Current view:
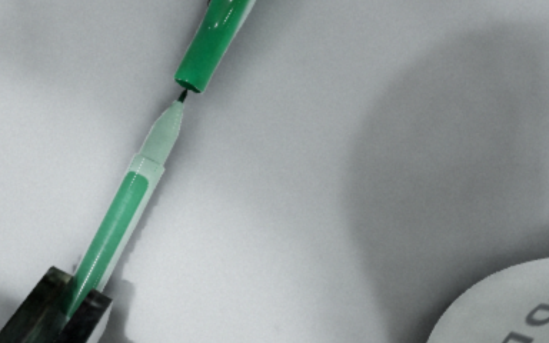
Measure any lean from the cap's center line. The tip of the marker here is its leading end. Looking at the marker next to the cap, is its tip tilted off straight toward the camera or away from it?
Its tip is tilted off away from the camera.
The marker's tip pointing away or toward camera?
away
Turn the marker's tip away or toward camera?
toward
